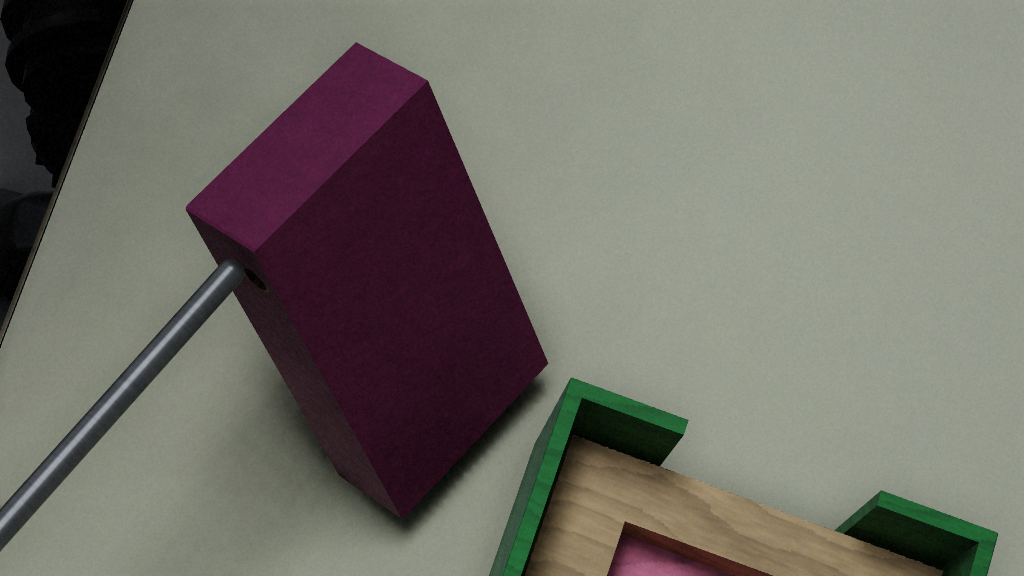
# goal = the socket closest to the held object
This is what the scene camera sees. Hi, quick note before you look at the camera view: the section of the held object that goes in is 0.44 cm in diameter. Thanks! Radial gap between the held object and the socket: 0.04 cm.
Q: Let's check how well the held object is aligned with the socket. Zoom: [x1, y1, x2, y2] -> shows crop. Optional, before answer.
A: [50, 160, 290, 400]
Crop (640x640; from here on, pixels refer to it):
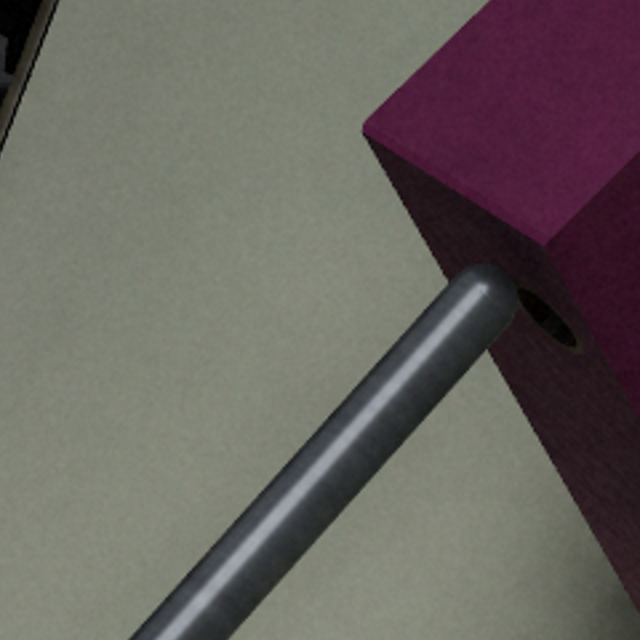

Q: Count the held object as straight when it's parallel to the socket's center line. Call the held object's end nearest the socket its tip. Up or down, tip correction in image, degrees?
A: Down 3°

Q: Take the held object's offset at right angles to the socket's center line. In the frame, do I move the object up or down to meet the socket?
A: down

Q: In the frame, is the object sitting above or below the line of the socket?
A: Above

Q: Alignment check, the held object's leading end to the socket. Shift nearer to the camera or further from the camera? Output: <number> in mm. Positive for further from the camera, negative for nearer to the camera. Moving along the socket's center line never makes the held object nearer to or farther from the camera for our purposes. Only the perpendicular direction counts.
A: +6.3

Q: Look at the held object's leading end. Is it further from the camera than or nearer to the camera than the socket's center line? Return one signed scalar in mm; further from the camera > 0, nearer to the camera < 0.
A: -6.3

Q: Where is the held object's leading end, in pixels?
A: x=505, y=274

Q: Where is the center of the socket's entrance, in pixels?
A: x=546, y=317

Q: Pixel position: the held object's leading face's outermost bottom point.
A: x=530, y=297

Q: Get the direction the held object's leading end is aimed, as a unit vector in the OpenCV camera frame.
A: [0.60, -0.72, 0.36]

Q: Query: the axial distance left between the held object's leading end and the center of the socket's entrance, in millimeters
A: 1.5 mm

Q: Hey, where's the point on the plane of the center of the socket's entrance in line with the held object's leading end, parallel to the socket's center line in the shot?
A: x=522, y=257
